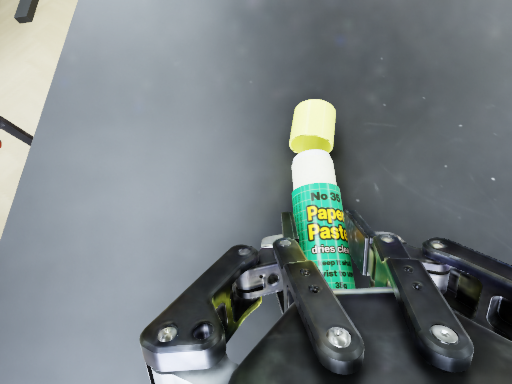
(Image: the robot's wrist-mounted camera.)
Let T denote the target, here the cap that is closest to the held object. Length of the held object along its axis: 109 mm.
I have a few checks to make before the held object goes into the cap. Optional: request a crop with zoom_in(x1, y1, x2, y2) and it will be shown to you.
zoom_in(210, 90, 460, 340)
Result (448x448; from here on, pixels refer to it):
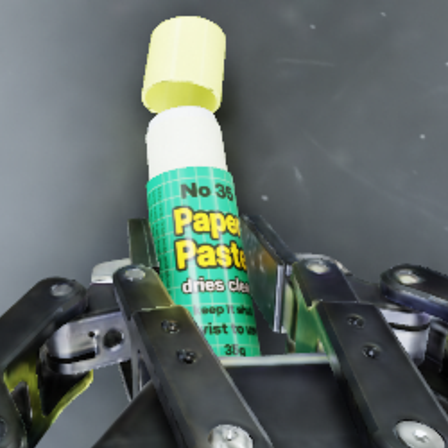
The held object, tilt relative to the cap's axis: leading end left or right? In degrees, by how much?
11.8° left
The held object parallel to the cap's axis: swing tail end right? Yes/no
no
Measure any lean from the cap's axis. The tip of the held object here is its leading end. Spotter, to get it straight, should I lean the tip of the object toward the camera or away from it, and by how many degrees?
Toward the camera, 1.5°
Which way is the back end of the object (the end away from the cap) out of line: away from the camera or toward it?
Toward it
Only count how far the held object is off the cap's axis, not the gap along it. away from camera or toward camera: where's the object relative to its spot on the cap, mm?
toward camera, 4.5 mm
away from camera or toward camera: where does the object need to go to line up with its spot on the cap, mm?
away from camera, 4.5 mm
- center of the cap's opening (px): (180, 101)
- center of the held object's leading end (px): (181, 123)
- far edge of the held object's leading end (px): (179, 138)
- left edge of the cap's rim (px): (144, 98)
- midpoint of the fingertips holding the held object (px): (192, 243)
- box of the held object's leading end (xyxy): [148, 105, 215, 138]
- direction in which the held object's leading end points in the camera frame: [-0.02, -0.92, 0.39]
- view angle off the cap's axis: 59.1°
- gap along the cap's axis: 12.0 mm
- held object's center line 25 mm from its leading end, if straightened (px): (174, 184)
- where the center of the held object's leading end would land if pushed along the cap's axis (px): (184, 95)
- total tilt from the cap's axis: 11.9°
